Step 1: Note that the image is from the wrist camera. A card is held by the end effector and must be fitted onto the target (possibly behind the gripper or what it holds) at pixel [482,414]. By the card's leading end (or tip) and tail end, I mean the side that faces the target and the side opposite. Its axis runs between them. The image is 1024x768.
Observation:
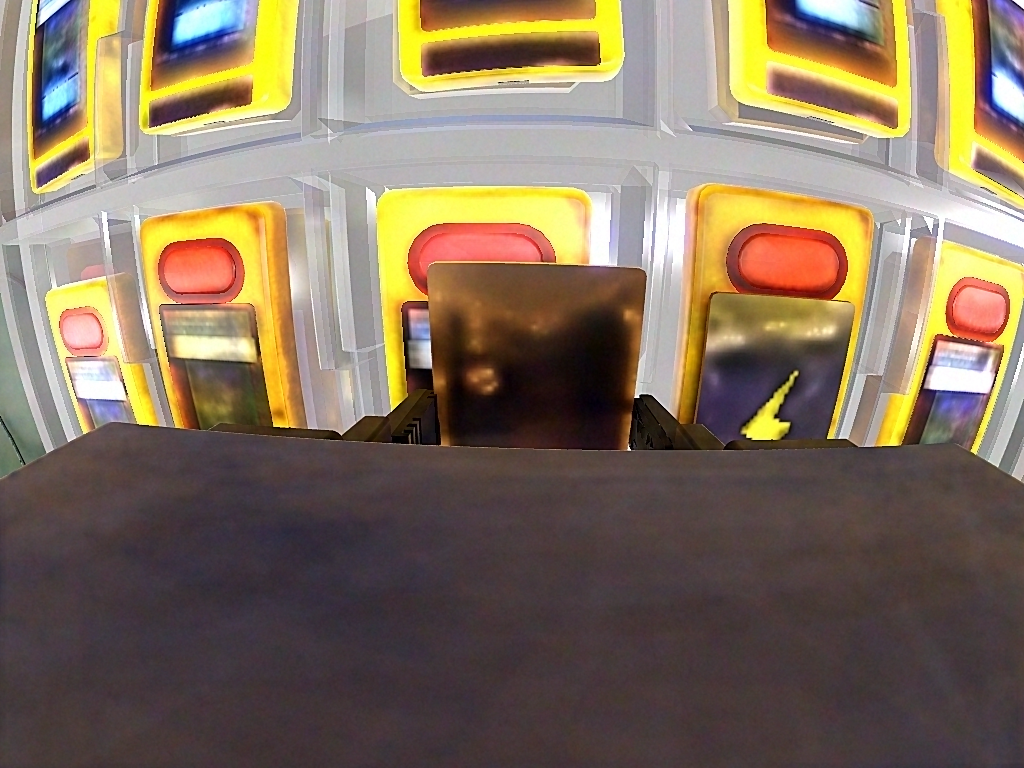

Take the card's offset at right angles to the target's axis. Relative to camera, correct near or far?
Far

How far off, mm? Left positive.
-14 mm

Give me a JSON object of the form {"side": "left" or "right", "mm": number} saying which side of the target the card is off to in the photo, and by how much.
{"side": "right", "mm": 14}

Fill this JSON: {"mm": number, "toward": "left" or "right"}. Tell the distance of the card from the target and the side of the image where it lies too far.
{"mm": 14, "toward": "right"}
